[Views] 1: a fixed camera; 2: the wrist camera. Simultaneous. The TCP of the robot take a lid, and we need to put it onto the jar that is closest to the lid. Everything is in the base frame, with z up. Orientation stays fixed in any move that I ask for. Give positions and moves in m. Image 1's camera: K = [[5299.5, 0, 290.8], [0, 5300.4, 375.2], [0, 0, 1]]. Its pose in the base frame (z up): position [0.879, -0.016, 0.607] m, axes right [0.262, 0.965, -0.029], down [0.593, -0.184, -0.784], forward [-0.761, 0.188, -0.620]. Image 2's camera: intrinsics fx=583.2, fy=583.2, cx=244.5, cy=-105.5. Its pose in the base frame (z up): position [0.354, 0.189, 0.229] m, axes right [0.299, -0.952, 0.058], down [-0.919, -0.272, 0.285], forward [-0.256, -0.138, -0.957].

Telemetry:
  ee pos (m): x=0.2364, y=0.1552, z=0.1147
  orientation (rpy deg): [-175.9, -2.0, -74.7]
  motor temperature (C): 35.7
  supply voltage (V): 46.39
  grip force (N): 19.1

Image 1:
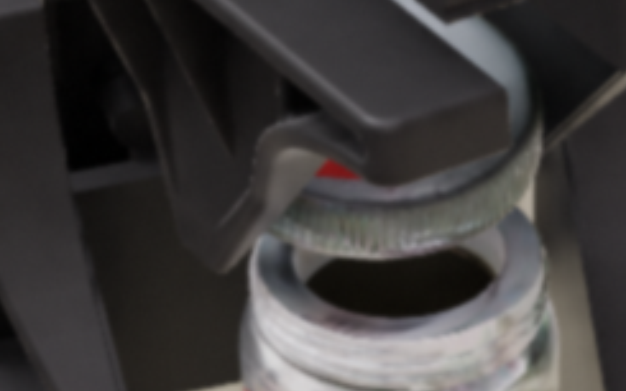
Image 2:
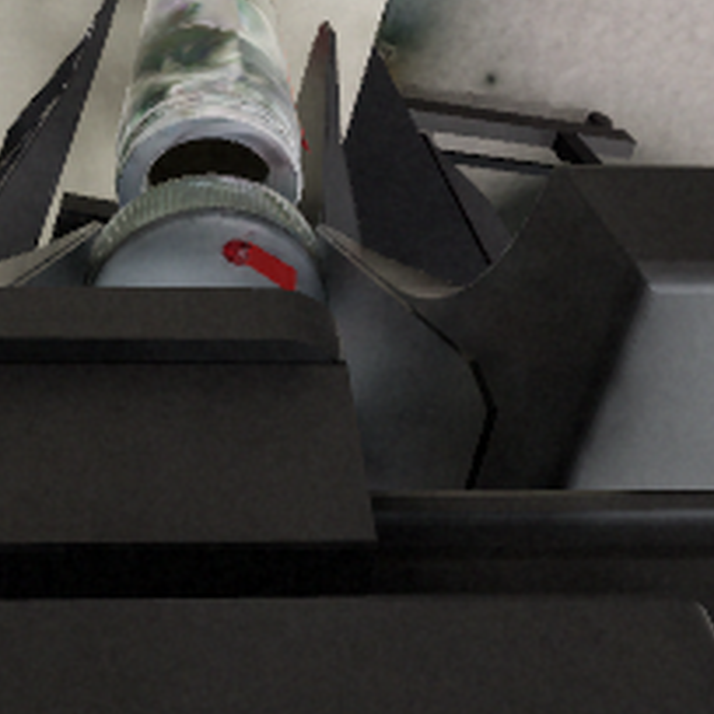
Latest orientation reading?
[-175.9, -2.0, -74.7]
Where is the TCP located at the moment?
x=0.2364, y=0.1552, z=0.1147
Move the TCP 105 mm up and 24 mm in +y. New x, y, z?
x=0.2364, y=0.1792, z=0.2197
